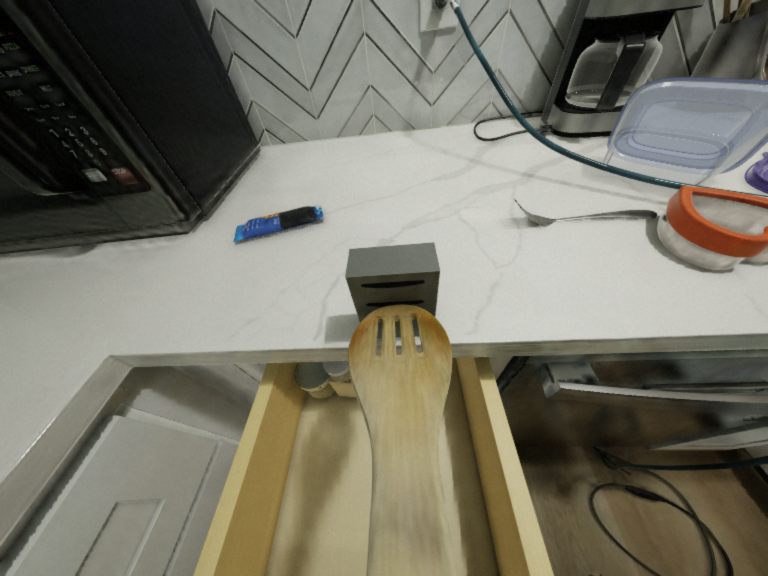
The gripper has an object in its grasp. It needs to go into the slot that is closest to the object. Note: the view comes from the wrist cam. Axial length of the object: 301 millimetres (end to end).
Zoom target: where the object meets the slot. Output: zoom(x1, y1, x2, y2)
zoom(270, 260, 540, 530)
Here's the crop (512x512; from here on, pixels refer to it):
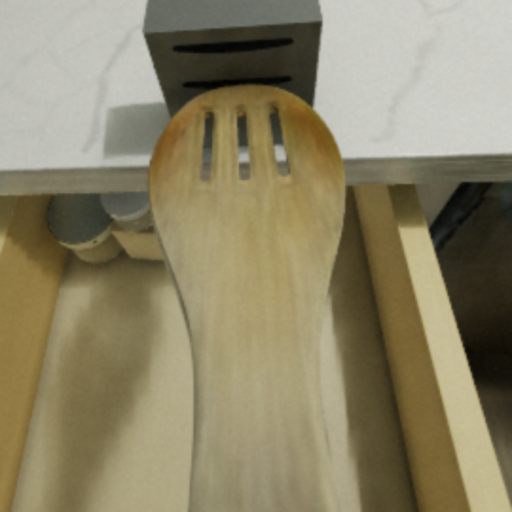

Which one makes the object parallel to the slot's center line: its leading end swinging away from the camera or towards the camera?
Towards

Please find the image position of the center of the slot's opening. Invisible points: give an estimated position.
(236, 83)

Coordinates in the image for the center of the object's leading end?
(240, 86)

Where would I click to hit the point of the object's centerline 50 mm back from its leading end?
(244, 162)

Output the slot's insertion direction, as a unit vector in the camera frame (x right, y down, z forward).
[0.01, -0.75, 0.66]

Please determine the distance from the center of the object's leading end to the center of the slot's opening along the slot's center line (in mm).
1.5 mm

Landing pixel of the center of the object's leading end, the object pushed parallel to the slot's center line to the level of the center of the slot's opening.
(240, 83)
